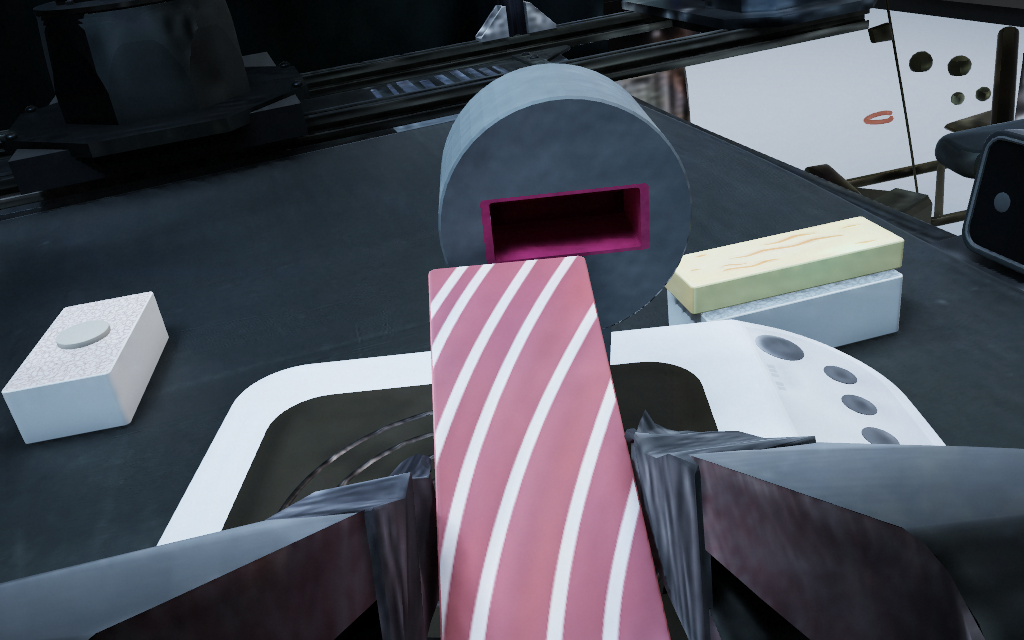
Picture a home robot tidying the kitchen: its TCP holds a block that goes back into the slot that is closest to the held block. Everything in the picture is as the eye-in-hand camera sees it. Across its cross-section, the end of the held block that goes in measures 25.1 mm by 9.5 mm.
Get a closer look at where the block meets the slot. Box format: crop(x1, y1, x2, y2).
crop(240, 10, 870, 640)
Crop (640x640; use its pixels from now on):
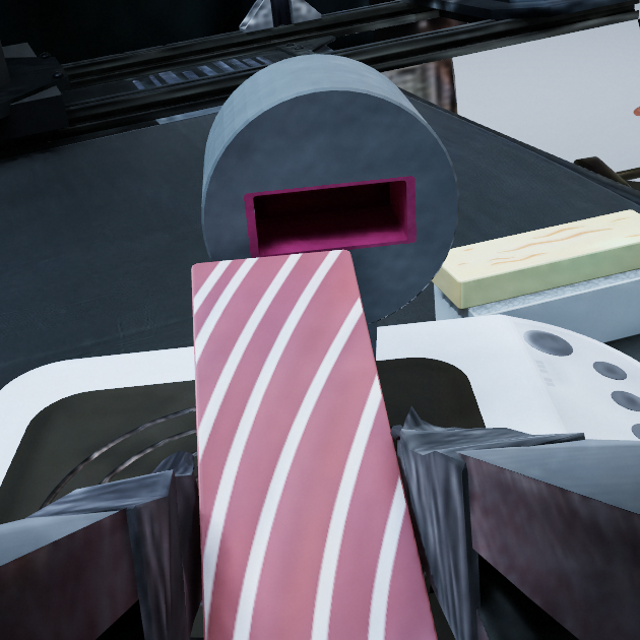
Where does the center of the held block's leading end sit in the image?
(272, 276)
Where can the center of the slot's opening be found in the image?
(331, 218)
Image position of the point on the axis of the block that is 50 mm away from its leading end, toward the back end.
(307, 548)
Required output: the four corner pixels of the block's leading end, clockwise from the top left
(190, 262), (349, 245), (349, 290), (198, 306)
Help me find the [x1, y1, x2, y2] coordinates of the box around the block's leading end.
[190, 245, 349, 306]
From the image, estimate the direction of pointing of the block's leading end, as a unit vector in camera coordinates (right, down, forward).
[-0.09, -0.68, 0.72]
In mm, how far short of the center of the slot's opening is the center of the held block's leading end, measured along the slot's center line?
17.5 mm
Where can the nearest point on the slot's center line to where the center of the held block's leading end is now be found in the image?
(343, 257)
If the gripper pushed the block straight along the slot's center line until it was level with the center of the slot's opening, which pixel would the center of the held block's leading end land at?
(267, 236)
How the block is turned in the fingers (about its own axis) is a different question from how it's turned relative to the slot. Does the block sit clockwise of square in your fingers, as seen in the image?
Yes
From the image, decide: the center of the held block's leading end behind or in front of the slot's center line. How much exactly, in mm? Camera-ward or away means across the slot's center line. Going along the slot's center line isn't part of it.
behind, 0.6 mm
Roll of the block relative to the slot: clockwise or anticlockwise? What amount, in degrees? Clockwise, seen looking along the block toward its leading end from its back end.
clockwise, 1°
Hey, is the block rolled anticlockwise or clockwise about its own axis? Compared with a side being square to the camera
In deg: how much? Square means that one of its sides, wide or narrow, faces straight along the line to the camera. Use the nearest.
clockwise, 2°
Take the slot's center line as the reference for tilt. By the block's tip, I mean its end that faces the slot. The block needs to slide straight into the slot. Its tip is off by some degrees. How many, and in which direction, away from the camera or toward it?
17 degrees, toward the camera.
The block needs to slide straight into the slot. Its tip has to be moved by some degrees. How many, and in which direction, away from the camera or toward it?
17 degrees, away from the camera.
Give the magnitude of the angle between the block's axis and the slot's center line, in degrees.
17°
